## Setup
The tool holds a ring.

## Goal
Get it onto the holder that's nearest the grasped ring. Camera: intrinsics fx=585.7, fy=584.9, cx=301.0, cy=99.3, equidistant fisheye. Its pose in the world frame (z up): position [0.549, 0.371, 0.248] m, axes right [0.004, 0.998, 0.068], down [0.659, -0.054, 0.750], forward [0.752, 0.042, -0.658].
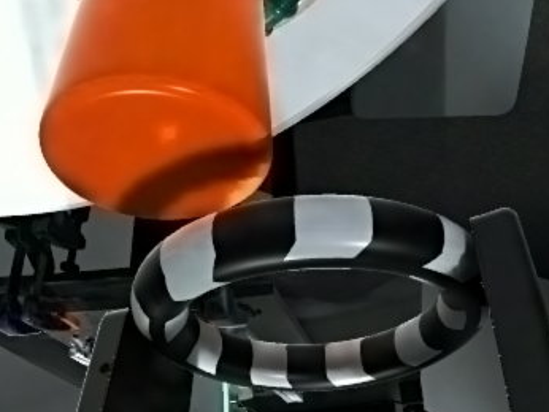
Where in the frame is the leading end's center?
x=311, y=288

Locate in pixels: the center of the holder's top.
x=153, y=168

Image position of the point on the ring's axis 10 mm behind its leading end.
x=314, y=341

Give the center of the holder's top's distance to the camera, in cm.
9.9 cm

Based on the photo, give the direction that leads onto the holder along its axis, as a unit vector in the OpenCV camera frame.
[-0.07, -0.75, 0.66]

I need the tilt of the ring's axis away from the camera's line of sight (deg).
62°

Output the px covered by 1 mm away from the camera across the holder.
3.5

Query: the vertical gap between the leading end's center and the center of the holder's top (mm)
17 mm

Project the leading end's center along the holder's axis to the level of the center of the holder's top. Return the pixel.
x=304, y=206

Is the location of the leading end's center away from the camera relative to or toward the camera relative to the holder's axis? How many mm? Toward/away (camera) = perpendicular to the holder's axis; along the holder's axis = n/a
away, 12 mm

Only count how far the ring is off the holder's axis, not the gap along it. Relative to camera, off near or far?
Far

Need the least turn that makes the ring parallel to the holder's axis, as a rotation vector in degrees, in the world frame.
[-1, 5, 0]

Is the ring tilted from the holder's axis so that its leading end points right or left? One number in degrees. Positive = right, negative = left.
2

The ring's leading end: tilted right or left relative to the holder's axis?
right

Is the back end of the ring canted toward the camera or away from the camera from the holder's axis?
toward

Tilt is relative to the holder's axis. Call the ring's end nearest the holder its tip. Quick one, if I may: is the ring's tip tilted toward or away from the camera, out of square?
Away

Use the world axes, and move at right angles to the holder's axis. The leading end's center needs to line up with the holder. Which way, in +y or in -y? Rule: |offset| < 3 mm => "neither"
-y

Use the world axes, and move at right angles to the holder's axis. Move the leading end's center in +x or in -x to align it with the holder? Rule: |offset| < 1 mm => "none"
-x

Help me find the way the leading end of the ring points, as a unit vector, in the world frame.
[0.09, 0.02, -1.00]
